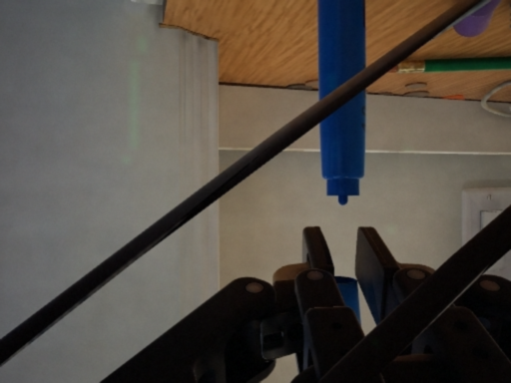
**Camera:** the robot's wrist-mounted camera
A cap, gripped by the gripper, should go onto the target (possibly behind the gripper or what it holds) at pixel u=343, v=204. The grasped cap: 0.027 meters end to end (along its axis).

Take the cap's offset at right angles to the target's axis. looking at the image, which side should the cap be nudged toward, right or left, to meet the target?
right
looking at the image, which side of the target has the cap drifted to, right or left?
left
